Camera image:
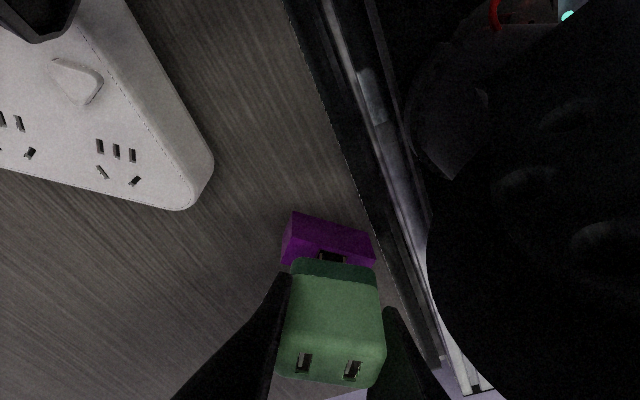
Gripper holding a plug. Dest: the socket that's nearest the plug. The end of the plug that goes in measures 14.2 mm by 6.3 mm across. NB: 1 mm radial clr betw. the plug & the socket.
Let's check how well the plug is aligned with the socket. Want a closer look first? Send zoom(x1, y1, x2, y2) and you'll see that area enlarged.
zoom(260, 210, 420, 370)
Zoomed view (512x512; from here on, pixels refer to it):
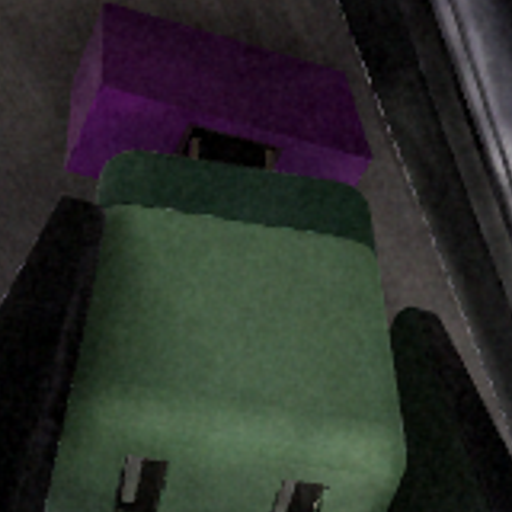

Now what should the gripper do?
Tilt the plug's back end 7° right, pivoting on its leading end. Turn it 12° clockwise, as seen from its back end. Move the plug 6 mm away from the camera. Then push it straight in.

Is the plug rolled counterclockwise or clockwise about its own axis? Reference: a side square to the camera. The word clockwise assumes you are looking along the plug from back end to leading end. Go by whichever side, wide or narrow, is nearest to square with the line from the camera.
Clockwise

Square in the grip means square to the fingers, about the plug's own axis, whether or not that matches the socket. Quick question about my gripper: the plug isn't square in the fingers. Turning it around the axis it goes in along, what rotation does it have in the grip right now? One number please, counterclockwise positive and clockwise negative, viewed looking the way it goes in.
12°
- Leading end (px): (229, 155)
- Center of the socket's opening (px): (227, 154)
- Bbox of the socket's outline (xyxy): [177, 126, 276, 181]
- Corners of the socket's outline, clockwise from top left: (193, 126), (276, 149), (258, 181), (177, 160)
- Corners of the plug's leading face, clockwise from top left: (191, 134), (273, 147), (266, 175), (186, 162)
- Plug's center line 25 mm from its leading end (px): (225, 265)
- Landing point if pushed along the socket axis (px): (226, 129)
